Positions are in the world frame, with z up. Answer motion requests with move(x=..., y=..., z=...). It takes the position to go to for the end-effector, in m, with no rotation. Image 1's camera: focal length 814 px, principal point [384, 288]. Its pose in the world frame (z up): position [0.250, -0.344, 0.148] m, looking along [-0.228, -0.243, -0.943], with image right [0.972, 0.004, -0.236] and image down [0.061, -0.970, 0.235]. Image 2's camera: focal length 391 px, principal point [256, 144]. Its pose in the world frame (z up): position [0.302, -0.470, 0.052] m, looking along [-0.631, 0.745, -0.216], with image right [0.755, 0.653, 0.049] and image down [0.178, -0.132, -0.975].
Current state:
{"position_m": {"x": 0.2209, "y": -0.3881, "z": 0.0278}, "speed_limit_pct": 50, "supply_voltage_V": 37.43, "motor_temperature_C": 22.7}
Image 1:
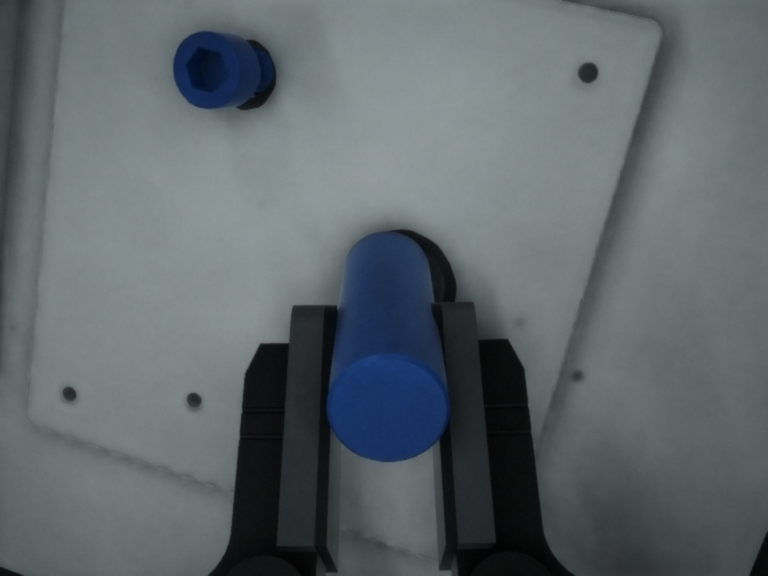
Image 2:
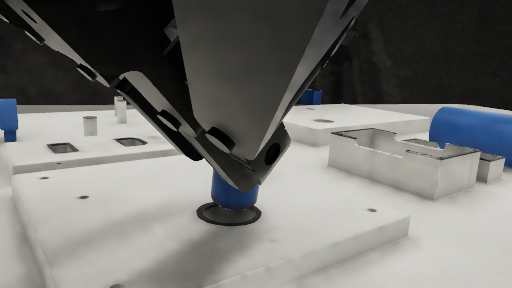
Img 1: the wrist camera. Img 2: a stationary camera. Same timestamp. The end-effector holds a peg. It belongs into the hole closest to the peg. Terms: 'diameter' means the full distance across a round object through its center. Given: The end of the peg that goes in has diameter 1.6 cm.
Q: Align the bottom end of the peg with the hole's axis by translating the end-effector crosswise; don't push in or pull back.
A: move(x=0.2225, y=-0.3916, z=0.0278)
